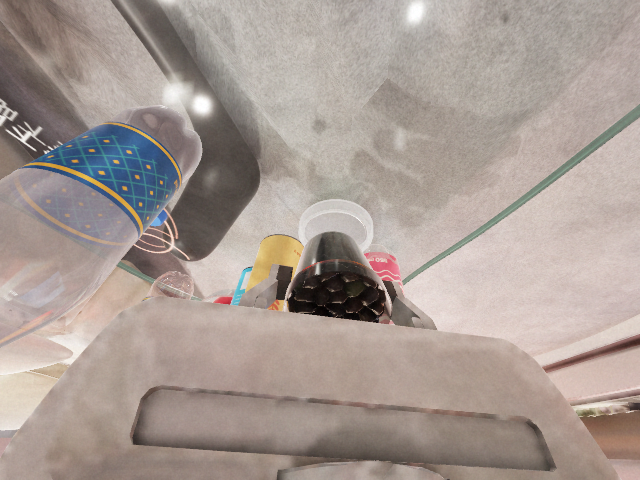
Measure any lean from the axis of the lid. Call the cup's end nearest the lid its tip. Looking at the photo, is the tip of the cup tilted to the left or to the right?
To the left.

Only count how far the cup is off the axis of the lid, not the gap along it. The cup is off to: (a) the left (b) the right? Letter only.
a

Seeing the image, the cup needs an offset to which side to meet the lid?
The right

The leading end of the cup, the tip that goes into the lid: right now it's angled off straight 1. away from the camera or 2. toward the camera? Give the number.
1

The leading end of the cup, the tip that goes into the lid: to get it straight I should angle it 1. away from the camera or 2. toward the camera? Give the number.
2

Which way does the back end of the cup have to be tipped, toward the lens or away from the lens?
Away from the lens
